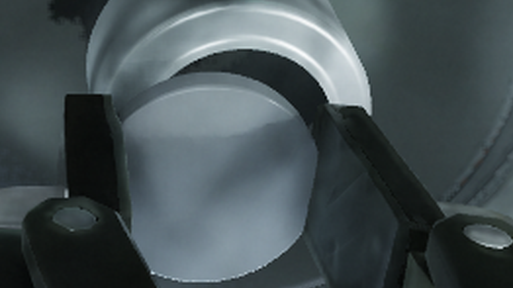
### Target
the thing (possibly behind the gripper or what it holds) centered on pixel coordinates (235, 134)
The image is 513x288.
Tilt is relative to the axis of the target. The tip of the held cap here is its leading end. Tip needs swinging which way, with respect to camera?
Toward the camera.
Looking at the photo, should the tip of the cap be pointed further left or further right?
It should be pointed further right.
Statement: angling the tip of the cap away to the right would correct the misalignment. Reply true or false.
true
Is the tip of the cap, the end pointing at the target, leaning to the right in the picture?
No
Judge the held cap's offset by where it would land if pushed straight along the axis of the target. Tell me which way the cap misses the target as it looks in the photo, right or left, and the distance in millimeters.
Left, 6.6 millimeters
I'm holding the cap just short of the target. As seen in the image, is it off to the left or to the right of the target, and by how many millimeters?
To the left, 6.6 mm
